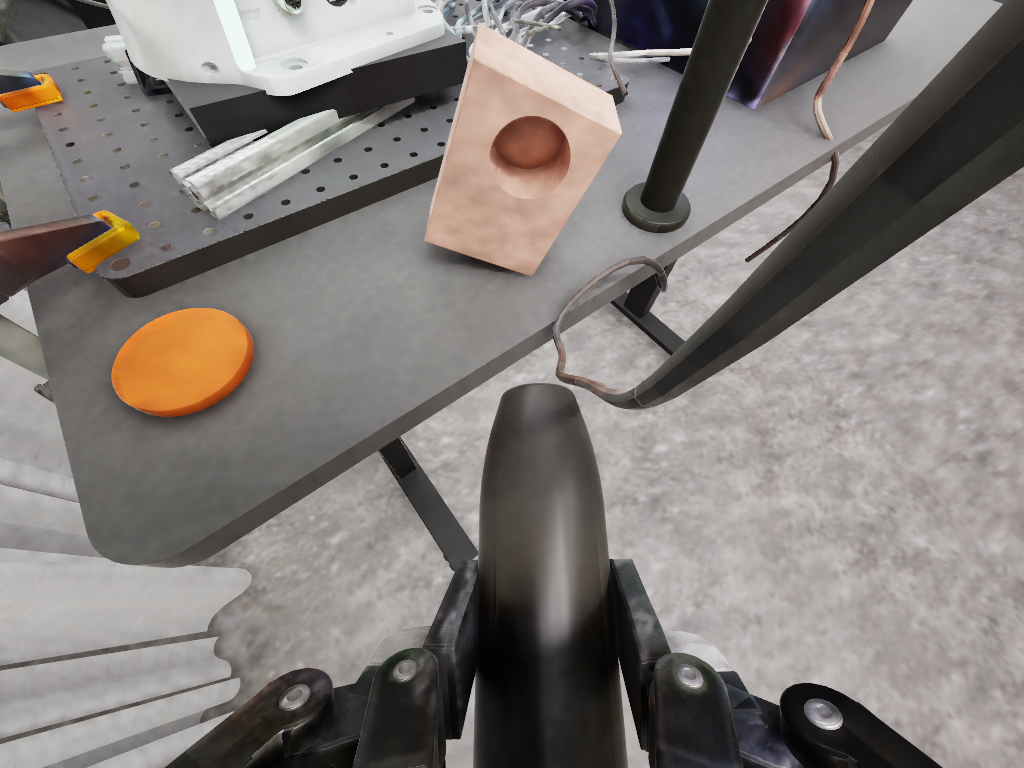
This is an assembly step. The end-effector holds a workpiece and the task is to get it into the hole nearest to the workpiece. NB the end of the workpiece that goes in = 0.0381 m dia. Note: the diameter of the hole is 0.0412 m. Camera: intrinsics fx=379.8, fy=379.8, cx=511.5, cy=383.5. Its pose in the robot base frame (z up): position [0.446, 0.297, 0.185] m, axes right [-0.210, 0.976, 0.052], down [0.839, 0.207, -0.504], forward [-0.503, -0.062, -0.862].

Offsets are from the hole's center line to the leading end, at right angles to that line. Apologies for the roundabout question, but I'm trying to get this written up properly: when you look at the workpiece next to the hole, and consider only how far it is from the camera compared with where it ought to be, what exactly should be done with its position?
Move it closer to the camera

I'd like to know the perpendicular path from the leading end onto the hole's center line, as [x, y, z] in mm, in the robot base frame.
[0.3, -1.5, 7.7]

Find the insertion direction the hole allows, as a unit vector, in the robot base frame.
[-0.98, -0.20, 0.00]

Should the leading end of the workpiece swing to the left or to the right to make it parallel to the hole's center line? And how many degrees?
0 deg

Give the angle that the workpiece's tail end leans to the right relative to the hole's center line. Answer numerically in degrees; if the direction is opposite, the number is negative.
0

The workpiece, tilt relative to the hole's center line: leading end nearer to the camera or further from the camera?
Nearer

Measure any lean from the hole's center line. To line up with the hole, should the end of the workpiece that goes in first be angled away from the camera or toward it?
away

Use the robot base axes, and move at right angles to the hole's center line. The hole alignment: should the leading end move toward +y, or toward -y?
-y

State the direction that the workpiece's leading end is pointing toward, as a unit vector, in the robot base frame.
[-0.96, -0.22, 0.16]
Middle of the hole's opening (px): (529, 161)
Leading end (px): (537, 393)
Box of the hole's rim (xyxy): [489, 115, 570, 198]
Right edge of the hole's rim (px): (571, 158)
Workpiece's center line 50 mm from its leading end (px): (541, 548)
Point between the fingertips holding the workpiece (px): (544, 589)
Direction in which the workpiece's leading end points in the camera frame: [0.00, -0.93, 0.36]
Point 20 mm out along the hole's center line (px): (530, 184)
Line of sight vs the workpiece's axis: 71 deg
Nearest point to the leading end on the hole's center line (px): (535, 381)
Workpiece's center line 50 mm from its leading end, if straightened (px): (541, 547)
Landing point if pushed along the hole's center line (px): (531, 176)
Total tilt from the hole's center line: 10 deg
